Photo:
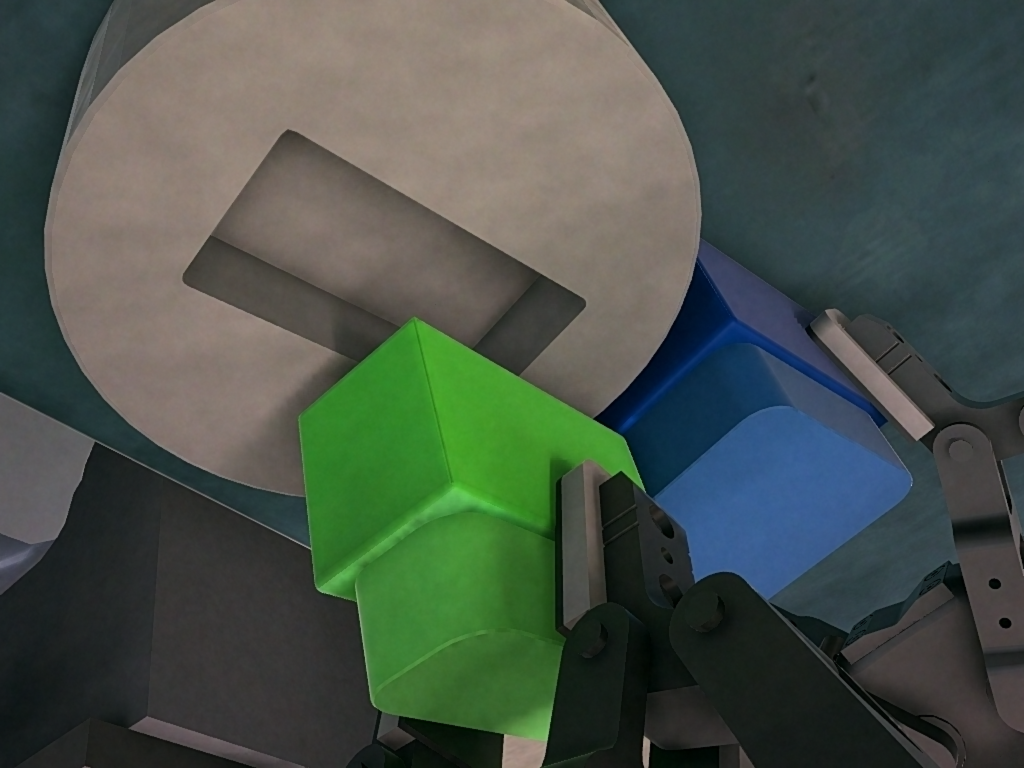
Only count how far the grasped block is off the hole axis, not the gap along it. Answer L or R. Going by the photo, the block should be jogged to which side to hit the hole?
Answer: L
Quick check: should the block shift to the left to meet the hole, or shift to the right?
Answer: It should shift to the left.
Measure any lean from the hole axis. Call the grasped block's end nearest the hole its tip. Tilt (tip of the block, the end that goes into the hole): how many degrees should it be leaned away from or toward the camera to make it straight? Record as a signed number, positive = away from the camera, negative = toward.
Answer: 6°
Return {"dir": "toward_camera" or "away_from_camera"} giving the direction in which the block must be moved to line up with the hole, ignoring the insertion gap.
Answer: {"dir": "toward_camera"}
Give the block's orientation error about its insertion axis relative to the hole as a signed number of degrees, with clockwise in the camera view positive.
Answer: 6°
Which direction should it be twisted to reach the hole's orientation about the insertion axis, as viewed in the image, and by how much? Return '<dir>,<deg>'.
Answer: counterclockwise,6
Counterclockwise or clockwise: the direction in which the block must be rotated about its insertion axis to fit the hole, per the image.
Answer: counterclockwise
